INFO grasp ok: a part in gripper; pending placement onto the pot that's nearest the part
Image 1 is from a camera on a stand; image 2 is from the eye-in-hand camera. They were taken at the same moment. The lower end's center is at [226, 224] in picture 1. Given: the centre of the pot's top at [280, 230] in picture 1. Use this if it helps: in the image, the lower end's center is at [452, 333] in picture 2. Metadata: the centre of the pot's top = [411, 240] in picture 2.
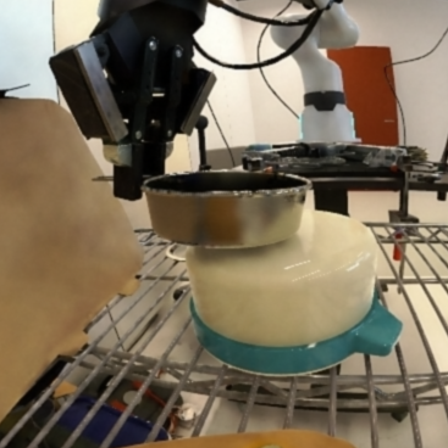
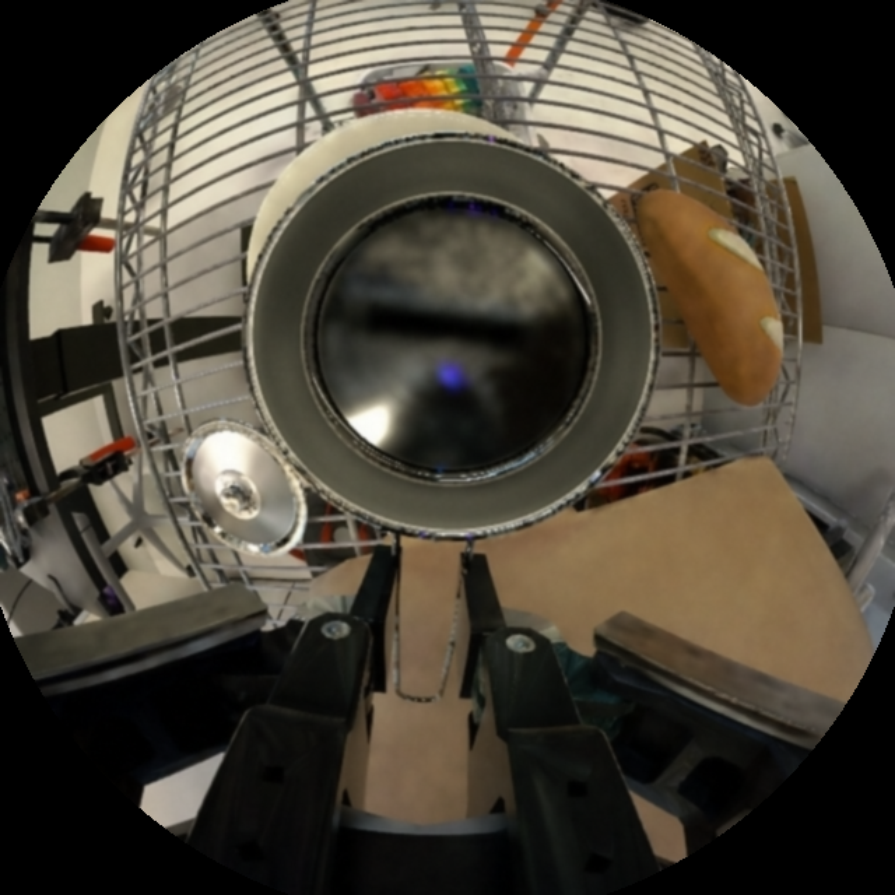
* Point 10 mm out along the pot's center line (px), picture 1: [279, 214]
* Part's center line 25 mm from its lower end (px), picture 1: [225, 183]
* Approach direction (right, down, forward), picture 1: [0.12, 0.92, 0.39]
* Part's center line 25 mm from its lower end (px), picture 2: [454, 320]
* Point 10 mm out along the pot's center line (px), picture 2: [409, 231]
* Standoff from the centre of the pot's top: 7 mm
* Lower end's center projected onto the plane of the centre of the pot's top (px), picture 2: [450, 333]
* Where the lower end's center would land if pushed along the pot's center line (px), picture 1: [227, 235]
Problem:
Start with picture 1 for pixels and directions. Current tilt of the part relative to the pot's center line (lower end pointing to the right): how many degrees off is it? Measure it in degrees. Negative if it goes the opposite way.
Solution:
-7
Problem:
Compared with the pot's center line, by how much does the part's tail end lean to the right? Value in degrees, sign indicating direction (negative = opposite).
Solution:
7
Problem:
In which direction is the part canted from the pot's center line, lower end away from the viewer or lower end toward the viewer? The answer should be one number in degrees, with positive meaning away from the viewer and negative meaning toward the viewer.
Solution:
0
